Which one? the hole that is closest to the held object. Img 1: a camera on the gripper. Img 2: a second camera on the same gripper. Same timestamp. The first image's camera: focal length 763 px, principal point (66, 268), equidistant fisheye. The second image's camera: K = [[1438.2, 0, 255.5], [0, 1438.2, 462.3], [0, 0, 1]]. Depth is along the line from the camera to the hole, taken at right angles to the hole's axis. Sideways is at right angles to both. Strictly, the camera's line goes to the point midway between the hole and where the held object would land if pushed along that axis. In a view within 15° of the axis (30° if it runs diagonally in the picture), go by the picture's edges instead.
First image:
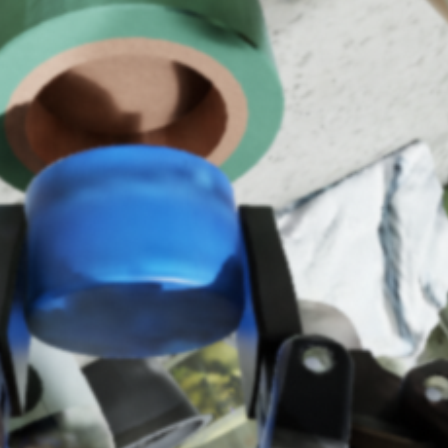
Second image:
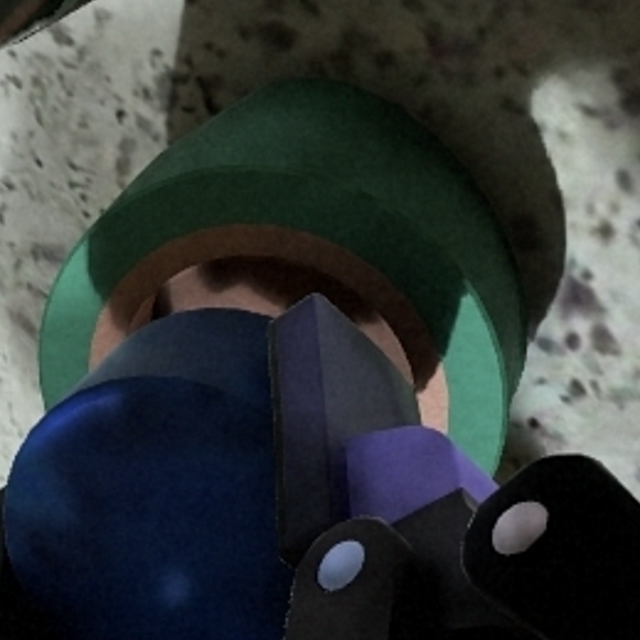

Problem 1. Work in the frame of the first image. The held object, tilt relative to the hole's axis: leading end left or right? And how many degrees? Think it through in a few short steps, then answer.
Leading end at (129, 199)
20 mm back along its center line: (132, 292)
If it were straight, that would be at (134, 288)
The difference has a component of 2.0 px left
At about 5.38 px/mm, that's 2.0 / 5.38 = 0.4 mm
Its tail end leans asin(0.4 / 20) = 1° that way, so its leading end points right
Final answer: right, 1°
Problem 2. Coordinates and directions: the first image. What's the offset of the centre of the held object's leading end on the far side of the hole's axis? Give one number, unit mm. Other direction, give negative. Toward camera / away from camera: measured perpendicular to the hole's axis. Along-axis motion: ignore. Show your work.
The first image: leading end at (129, 199), hole at (126, 127)
The second image: leading end at (235, 458), hole at (264, 399)
Let g be the gap along the axis, d the offset away from the first image's camera, and s the offset to the right in the first image
s ≈ -0.6 mm
In the first image it looks 14.2 mm out along the axis: 0.76 g + 0.64 d = 14.2
In the second image it looks 0.0 mm across the axis (right is positive): -0.88 d - 0.47 s = 0.0
Solving: g = 18.4 mm, d = 0.3 mm
Final answer: 0.3
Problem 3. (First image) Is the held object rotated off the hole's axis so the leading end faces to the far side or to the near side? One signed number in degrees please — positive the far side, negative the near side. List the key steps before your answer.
If it were straight, the held object would be seen about 55° from end-on
It's seen about 61° from end-on
Its tail end leans 61 - 55 = 6° to the far side, so its leading end points to the near side
Final answer: -6
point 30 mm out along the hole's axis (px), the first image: (135, 248)
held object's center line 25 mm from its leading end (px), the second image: (174, 545)
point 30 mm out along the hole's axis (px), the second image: (211, 508)
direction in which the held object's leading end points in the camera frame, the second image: [0.27, -0.40, 0.88]
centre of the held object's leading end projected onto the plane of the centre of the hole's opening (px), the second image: (266, 395)
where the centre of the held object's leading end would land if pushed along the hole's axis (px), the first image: (124, 128)
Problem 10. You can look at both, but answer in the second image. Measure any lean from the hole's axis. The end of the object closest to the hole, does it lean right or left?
It leans right.
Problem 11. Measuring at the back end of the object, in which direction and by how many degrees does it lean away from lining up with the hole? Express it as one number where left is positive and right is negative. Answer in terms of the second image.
+4°
